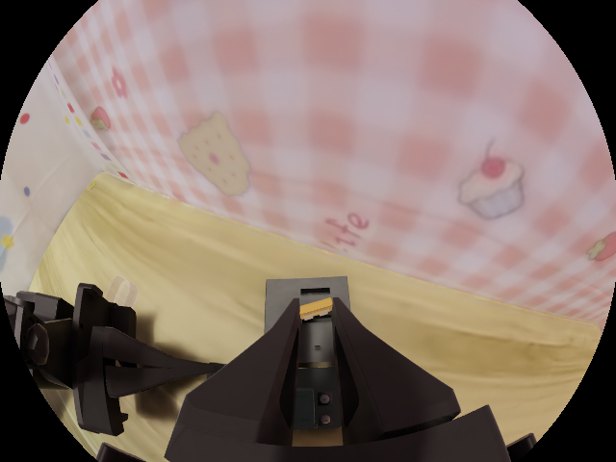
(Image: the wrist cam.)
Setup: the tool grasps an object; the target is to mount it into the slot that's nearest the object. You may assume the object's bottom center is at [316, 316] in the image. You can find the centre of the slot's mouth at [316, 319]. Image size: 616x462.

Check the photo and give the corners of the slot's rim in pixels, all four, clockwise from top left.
[300, 316], [331, 314], [332, 321], [301, 323]
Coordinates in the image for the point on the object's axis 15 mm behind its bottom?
[315, 307]
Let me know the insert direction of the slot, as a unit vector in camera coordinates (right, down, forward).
[0.05, 0.54, 0.84]
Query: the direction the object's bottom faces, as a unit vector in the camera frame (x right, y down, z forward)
[0.07, 0.66, 0.75]
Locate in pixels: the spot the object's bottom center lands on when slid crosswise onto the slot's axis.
[316, 317]
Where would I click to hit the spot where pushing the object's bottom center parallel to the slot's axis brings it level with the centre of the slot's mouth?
[316, 318]
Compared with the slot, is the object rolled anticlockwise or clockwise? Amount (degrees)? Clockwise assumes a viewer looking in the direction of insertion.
anticlockwise, 15°
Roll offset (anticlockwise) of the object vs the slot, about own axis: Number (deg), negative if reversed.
15
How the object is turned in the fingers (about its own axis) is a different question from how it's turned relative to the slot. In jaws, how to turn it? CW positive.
+16°
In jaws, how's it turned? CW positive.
-16°
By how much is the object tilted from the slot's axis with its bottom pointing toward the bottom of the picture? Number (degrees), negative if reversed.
9
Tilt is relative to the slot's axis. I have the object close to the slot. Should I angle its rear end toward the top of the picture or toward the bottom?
Bottom
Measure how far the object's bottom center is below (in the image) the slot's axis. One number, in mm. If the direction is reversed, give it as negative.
-0.4
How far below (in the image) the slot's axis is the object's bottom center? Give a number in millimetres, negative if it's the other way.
-0.4
